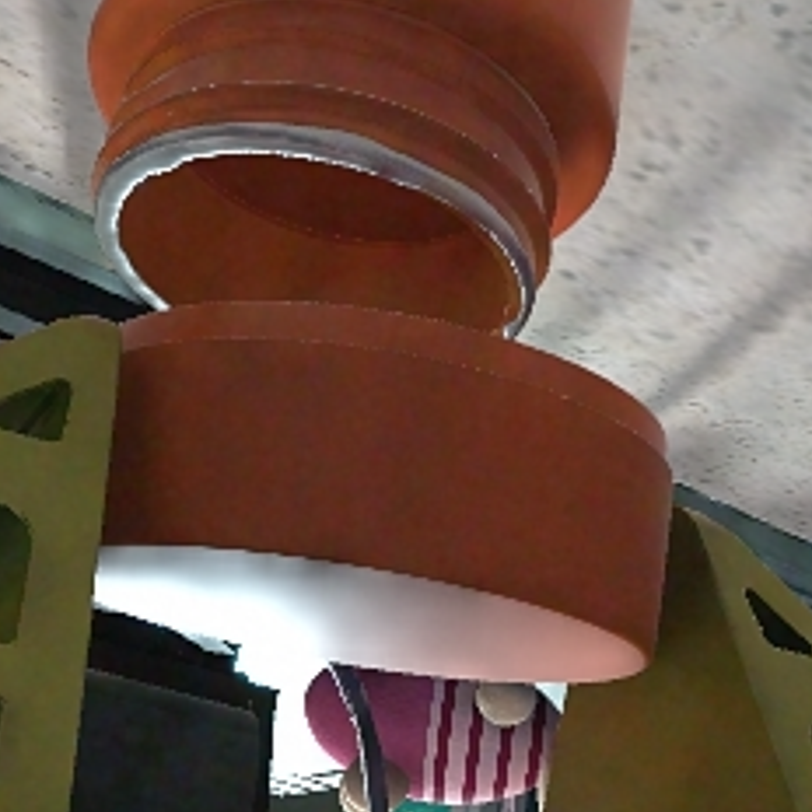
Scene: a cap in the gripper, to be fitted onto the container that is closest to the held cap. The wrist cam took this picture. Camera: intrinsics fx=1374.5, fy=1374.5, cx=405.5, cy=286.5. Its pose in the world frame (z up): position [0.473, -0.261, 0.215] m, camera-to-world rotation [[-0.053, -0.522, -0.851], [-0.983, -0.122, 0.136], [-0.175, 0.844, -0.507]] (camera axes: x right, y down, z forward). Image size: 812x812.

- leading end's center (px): (378, 415)
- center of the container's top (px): (311, 274)
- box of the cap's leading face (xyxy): [95, 299, 667, 497]
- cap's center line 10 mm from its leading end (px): (360, 527)
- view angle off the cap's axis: 73°
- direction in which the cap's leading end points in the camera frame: [0.15, -0.91, 0.39]
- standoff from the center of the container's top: 12 mm
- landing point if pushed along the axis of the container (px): (403, 296)
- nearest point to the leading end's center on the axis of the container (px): (281, 392)
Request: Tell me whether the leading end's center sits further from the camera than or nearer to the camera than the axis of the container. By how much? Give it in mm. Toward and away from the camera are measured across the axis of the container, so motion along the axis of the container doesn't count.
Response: 0 mm
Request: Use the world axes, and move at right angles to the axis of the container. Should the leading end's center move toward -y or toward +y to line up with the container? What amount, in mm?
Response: 8 mm +y
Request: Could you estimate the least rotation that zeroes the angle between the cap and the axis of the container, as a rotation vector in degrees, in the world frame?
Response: [-1, 8, 0]
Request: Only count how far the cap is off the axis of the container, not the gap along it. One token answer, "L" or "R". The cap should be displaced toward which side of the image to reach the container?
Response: L
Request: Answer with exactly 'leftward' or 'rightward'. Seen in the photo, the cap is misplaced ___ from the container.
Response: rightward
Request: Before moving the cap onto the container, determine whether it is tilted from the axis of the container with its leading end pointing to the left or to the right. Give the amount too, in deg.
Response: 3° left
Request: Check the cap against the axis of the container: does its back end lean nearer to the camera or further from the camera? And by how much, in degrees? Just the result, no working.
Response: 7° further
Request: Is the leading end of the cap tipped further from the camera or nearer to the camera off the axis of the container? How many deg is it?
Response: 7° nearer
